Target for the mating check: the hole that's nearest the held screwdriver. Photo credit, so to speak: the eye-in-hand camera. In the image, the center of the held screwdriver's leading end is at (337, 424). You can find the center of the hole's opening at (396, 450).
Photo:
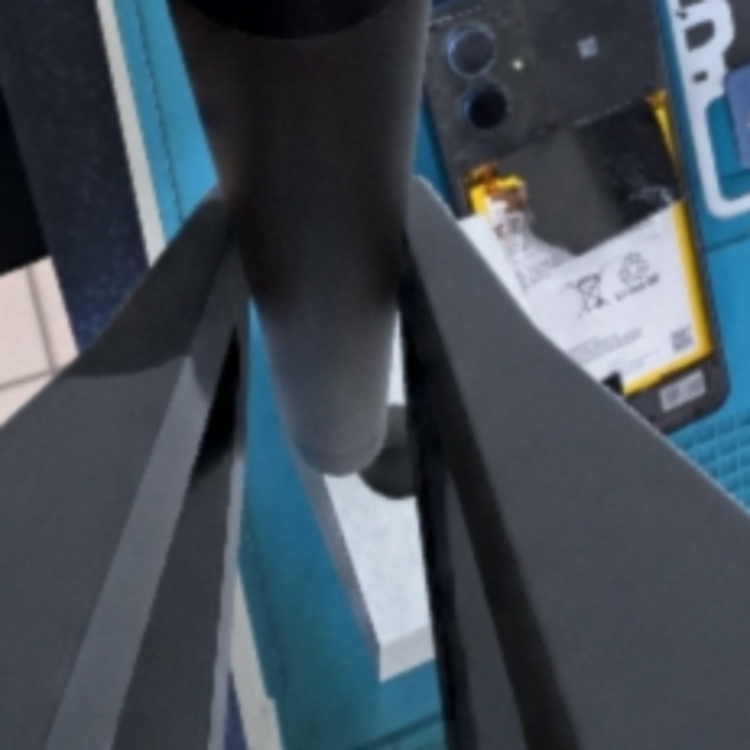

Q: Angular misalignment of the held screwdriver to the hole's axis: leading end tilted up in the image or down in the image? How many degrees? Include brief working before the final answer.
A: Leading end at (337, 424)
50 mm back along its center line: (330, 338)
If it were straight, that would be at (325, 308)
The difference has a component of 29.4 px down in the image
At about 7.4 px/mm, that's 29.4 / 7.4 = 4.0 mm
Its rear end leans asin(4.0 / 50) = 5° that way, so its leading end points up in the image
Answer: up, 5°

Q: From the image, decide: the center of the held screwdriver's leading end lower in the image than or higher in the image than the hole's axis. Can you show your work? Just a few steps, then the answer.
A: Leading end at (337, 424), hole at (396, 450)
Gap along the axis ≈ 29.9 mm
Pushed straight in, it lands at (343, 472)
Its miss has a component of 21.6 px down in the image
Scale that way ≈ 5.53 px/mm
Offset = 21.6 / 5.53 = 3.9 mm
Answer: lower

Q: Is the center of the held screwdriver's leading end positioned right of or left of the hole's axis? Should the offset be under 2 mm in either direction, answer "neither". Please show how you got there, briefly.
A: Leading end at (337, 424), hole at (396, 450)
Gap along the axis ≈ 29.9 mm
Pushed straight in, it lands at (343, 472)
Its miss has a component of 53.9 px left
Scale that way ≈ 5.08 px/mm
Offset = 53.9 / 5.08 = 10.6 mm
Answer: left
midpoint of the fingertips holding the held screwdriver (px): (320, 222)
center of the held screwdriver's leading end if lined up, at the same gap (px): (397, 400)
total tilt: 5°
